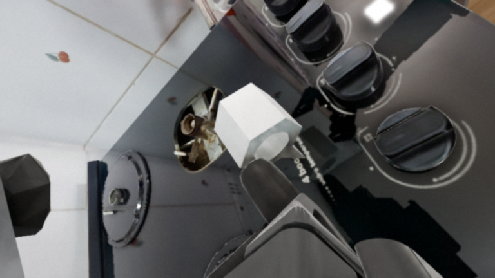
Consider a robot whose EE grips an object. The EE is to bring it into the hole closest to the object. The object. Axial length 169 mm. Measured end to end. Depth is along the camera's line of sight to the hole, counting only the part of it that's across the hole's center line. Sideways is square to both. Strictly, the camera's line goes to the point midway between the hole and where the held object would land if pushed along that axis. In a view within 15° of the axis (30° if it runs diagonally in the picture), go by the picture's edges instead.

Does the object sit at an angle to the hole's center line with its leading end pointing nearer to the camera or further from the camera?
nearer
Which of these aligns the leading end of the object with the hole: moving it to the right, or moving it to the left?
right
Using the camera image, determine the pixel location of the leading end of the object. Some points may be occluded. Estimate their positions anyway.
(250, 165)
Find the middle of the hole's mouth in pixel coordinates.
(272, 147)
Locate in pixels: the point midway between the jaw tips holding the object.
(291, 215)
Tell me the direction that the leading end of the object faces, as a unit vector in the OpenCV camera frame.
[-0.59, -0.71, 0.38]
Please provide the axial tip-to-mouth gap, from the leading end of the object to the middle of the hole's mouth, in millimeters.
4
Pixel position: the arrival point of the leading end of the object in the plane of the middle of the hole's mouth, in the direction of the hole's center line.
(247, 161)
